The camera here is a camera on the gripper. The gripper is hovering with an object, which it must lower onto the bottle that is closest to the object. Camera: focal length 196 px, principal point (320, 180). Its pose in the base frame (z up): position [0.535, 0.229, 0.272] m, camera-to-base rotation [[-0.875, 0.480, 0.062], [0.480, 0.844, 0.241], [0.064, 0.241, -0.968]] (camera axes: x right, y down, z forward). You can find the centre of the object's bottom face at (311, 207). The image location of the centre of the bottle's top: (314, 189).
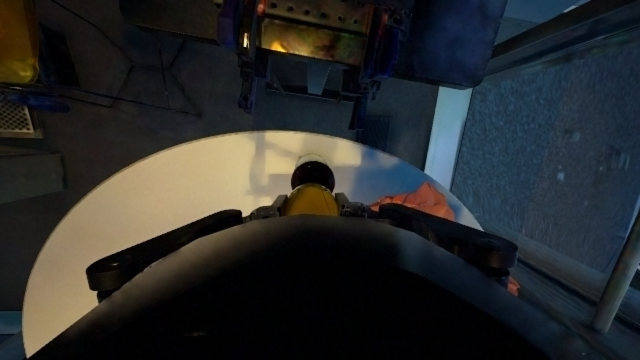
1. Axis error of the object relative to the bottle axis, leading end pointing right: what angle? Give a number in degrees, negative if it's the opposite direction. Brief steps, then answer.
Leading end at (311, 207)
10 mm back along its center line: (311, 211)
If it were straight, that would be at (311, 212)
The difference has a component of 0.0 px right
At about 1.32 px/mm, that's 0.0 / 1.32 = 0.0 mm
Its rear end leans asin(0.0 / 10) = 0° that way
Answer: 0

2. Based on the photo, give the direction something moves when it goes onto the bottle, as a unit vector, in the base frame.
[0.00, 0.00, -1.00]

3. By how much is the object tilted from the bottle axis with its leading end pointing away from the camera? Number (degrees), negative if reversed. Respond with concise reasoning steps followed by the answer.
If it were straight, the object would be seen about 22° from end-on
It's seen about 17° from end-on
Its rear end leans 22 - 17 = 5° toward the camera, so its leading end points away from the camera
Answer: 5

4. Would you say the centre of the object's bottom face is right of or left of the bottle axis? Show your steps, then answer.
Leading end at (311, 207), bottle at (314, 189)
Gap along the axis ≈ 36.3 mm
Pushed straight on, it lands at (310, 193)
Its miss has a component of 3.8 px left
Scale that way ≈ 1.01 px/mm
Offset = 3.8 / 1.01 = 3.8 mm
Answer: left

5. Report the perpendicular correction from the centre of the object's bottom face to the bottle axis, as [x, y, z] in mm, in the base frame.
[-4.8, -1.5, 0.0]

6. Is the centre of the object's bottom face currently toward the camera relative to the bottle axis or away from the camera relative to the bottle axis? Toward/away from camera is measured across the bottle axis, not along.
away

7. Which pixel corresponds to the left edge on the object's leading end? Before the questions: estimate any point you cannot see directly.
(286, 209)

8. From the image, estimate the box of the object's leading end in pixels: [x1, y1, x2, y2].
[286, 183, 335, 230]
